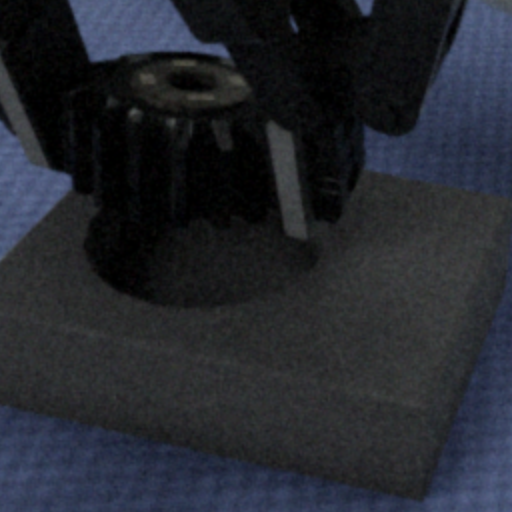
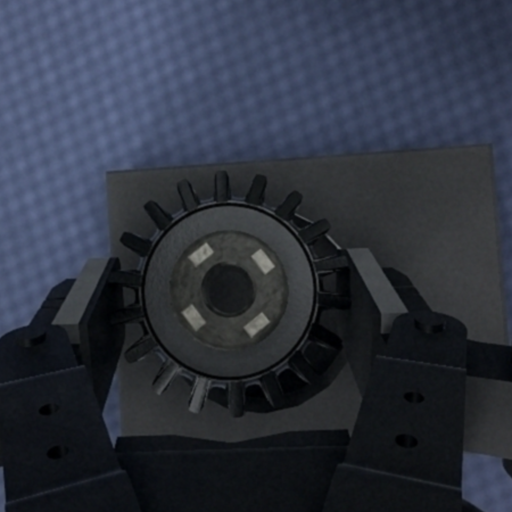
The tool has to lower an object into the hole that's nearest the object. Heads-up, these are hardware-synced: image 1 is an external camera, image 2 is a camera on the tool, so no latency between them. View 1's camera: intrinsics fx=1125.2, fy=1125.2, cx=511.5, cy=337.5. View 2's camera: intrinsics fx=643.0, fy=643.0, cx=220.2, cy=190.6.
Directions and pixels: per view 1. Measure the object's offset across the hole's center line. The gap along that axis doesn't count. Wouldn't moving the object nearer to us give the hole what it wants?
Yes
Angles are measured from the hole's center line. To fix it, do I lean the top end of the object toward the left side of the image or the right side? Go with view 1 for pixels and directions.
Left side
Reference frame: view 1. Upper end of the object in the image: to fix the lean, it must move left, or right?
left
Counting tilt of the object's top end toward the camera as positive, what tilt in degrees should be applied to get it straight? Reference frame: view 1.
6°
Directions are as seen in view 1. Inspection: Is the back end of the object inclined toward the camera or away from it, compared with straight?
The back end is inclined 6° away from the camera.
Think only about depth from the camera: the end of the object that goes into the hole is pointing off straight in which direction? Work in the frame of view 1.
Toward the camera
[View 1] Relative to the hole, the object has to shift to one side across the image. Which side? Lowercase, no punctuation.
right
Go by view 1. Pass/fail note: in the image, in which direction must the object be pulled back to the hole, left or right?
Right
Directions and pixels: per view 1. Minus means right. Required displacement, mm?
-2.5 mm
